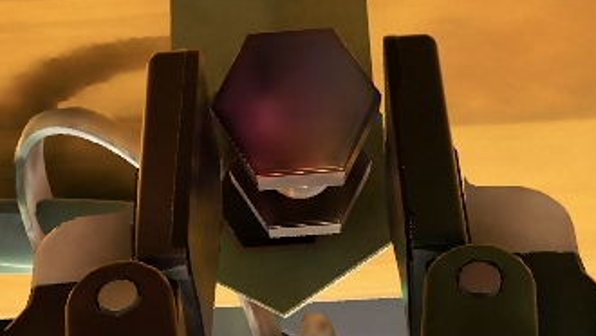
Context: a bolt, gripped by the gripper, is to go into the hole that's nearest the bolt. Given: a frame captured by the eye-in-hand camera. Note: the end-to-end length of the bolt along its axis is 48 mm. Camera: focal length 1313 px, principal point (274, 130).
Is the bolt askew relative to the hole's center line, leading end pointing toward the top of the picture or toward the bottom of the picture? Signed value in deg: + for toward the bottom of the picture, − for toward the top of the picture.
5.6
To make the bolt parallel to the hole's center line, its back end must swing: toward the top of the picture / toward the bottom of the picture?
Down
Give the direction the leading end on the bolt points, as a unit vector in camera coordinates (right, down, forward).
[0.04, 0.25, 0.97]
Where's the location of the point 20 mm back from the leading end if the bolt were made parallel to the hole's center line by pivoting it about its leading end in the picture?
(300, 162)
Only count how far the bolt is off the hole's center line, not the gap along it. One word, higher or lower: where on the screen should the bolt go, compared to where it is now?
lower
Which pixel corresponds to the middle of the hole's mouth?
(275, 185)
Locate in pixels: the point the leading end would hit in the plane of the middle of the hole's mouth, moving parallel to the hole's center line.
(301, 180)
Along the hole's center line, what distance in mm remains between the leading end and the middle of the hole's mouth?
Hard to tell from nearly end-on: probably 0 to 18 mm. A look from the side would help.
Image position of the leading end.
(301, 178)
